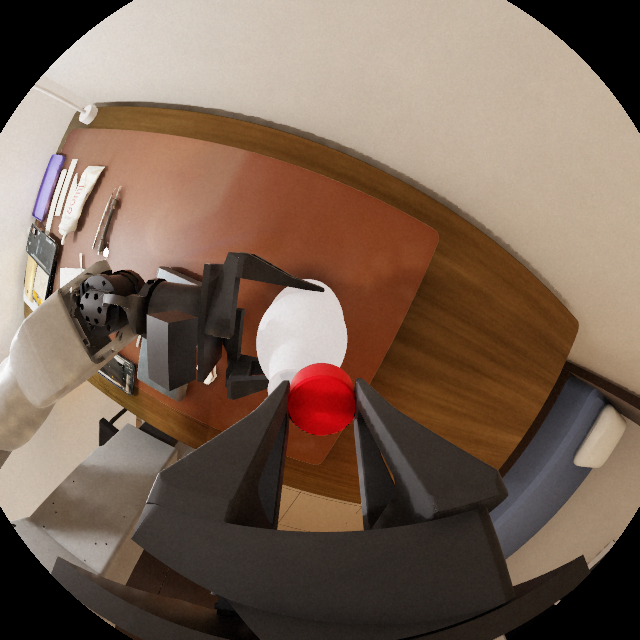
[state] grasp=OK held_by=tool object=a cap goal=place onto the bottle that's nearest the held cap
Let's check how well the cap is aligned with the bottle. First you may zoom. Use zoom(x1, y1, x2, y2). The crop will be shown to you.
zoom(230, 310, 430, 510)
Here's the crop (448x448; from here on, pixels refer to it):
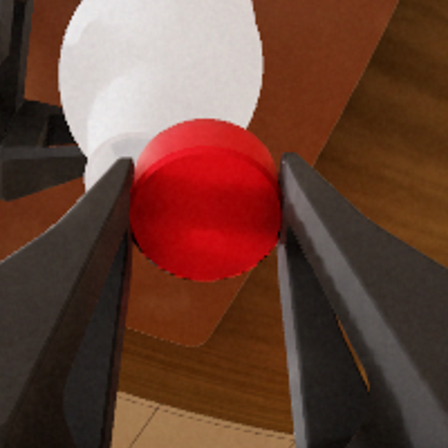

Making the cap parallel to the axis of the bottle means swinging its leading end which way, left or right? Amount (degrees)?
0.1 deg left

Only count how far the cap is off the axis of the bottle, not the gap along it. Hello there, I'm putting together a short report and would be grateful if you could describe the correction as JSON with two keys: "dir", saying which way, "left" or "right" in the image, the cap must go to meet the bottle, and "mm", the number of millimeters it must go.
{"dir": "left", "mm": 14.3}

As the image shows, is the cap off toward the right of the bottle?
Yes

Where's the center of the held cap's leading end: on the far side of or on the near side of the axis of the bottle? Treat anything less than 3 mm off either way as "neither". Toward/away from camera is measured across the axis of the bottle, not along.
neither

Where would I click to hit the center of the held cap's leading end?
(205, 184)

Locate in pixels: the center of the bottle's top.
(139, 182)

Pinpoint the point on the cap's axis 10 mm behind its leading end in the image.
(205, 207)

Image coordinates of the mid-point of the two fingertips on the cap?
(206, 180)

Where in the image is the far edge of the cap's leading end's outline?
(198, 245)

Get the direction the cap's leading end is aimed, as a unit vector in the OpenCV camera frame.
[-0.01, -0.18, 0.98]

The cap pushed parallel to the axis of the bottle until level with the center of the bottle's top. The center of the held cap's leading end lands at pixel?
(204, 179)
